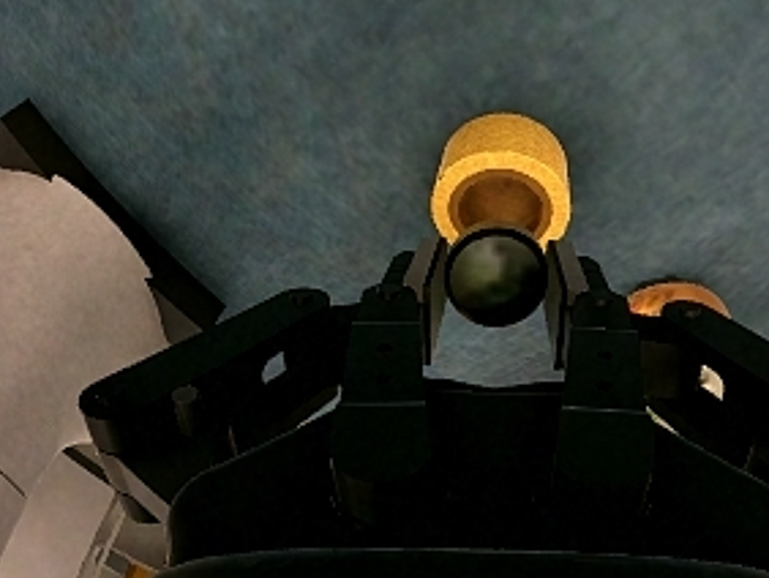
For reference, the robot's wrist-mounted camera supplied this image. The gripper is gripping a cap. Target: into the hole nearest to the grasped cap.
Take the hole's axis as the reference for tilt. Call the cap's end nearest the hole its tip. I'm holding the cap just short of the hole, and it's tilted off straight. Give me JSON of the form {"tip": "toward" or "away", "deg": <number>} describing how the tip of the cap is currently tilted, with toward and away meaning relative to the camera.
{"tip": "away", "deg": 27}
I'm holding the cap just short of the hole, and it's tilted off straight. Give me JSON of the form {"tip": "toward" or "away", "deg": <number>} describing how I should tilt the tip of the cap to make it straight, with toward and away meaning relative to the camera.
{"tip": "toward", "deg": 27}
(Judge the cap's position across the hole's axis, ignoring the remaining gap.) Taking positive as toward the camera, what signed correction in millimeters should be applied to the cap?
-9.1 mm
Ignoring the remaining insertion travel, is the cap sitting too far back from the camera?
No.
